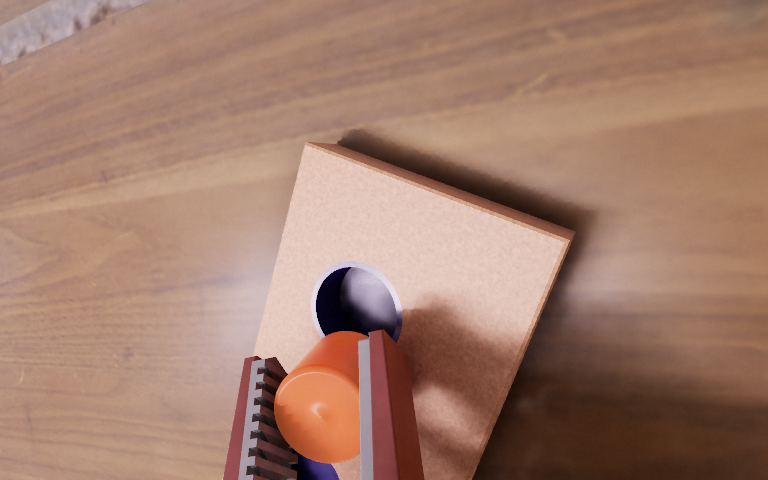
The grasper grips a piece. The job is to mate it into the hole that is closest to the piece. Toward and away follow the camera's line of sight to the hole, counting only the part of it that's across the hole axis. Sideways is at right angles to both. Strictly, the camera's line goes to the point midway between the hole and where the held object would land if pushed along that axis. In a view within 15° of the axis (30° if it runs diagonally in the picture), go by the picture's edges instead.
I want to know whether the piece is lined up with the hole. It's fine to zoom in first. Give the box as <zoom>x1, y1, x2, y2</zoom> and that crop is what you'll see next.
<zoom>250, 190, 540, 480</zoom>
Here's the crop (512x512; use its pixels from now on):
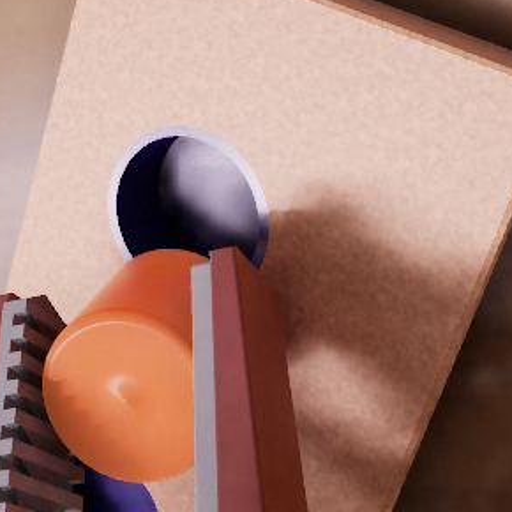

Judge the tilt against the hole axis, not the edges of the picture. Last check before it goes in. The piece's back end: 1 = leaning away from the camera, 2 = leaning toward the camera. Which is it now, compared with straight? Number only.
2

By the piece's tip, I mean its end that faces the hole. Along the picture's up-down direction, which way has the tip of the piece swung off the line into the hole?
Upward

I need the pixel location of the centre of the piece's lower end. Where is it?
(176, 325)

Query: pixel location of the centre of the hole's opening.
(184, 216)

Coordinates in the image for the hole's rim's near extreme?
(244, 175)

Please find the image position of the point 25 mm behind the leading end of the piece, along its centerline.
(125, 401)

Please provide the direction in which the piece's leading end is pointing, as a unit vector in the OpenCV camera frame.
[0.22, -0.17, 0.96]

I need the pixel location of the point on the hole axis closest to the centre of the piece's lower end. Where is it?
(169, 224)

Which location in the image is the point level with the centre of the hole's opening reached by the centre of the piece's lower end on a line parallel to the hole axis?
(191, 314)

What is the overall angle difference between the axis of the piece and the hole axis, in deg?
13 degrees
